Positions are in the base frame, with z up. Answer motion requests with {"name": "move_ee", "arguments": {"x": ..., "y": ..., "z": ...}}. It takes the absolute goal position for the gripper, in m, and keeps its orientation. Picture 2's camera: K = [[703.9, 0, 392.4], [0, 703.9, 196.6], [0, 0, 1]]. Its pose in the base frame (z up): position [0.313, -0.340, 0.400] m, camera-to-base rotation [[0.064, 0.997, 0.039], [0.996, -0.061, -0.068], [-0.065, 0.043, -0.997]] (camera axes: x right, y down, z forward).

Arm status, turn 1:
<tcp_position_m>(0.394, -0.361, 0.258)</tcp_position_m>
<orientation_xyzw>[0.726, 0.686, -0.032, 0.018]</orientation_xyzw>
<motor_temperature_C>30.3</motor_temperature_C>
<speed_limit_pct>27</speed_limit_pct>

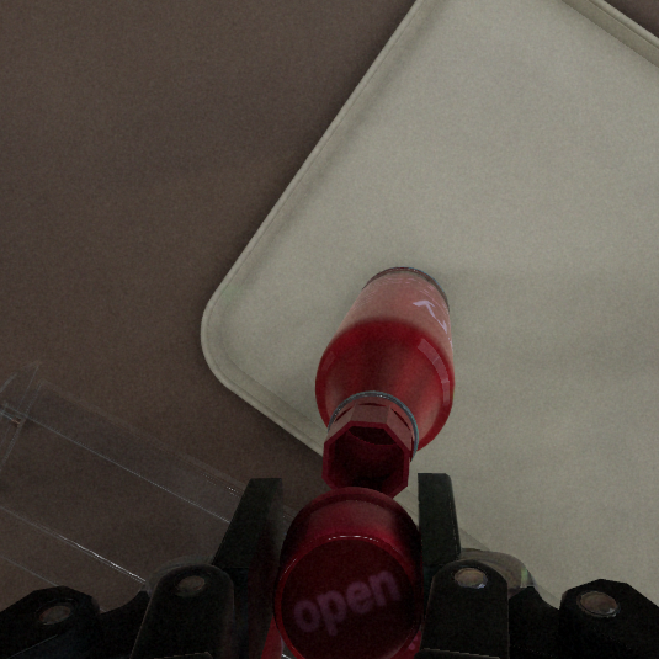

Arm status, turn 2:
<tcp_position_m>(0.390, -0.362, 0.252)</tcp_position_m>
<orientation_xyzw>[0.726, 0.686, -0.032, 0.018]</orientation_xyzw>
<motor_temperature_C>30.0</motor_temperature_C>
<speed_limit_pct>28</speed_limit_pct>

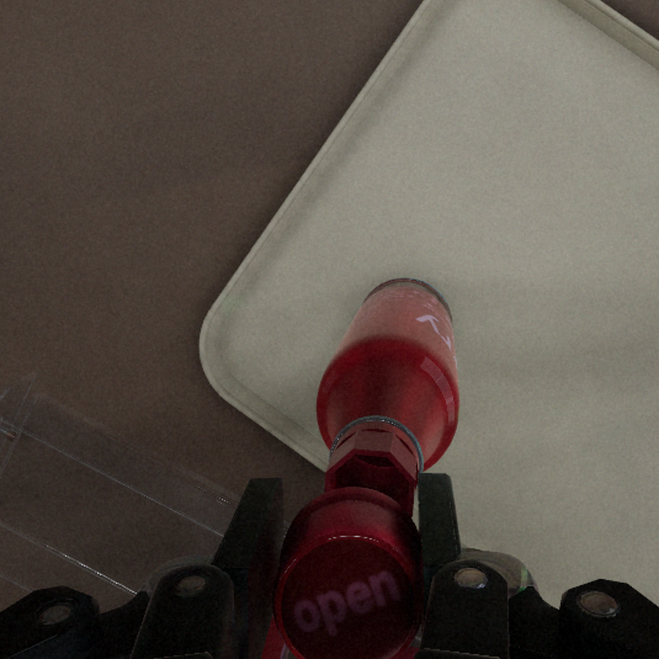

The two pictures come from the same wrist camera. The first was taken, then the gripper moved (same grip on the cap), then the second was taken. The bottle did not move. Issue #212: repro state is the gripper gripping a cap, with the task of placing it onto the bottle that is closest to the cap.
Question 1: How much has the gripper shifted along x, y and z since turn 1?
(-0.004, -0.001, -0.006)
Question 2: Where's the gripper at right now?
(0.390, -0.362, 0.252)
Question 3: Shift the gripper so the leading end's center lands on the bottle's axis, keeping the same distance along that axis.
{"name": "move_ee", "arguments": {"x": 0.391, "y": -0.362, "z": 0.252}}
